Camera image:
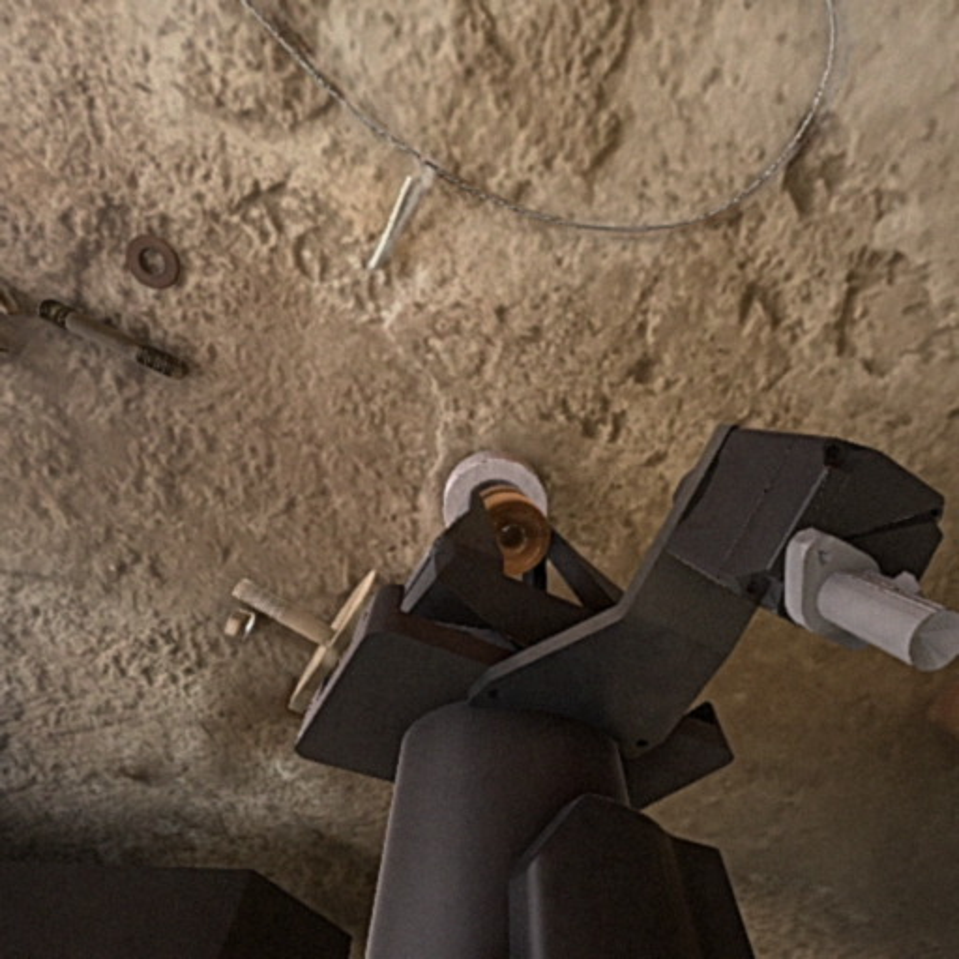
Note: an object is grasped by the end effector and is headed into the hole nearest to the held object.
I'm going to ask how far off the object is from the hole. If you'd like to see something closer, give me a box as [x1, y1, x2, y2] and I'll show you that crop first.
[390, 430, 580, 620]
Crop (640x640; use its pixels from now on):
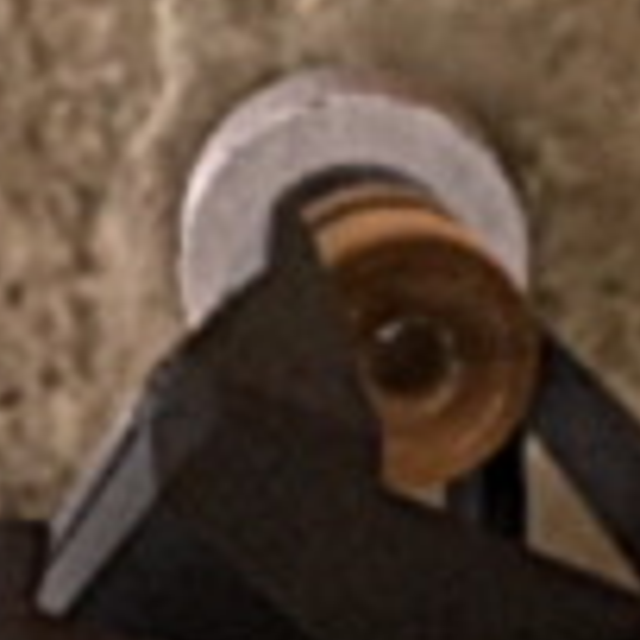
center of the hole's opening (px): (356, 268)
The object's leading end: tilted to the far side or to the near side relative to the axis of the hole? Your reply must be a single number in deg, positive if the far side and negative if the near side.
3
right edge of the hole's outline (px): (464, 244)
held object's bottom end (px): (369, 300)
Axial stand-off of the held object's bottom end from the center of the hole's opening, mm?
Hard to tell at this size: probably 14 to 39 mm. A closer look would help.
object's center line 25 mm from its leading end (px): (407, 364)
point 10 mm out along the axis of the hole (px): (361, 293)
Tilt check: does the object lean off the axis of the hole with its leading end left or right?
left
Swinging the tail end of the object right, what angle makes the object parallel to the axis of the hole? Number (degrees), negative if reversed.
-7
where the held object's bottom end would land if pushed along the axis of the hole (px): (355, 237)
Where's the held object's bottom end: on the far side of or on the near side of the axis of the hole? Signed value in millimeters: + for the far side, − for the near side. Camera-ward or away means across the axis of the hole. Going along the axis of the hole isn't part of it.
-5.2
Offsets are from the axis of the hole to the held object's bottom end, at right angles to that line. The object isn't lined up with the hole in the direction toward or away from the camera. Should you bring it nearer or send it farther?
Farther
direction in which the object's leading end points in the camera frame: [-0.14, -0.23, 0.96]
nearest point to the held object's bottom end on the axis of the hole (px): (370, 334)
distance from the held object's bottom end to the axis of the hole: 5.3 mm
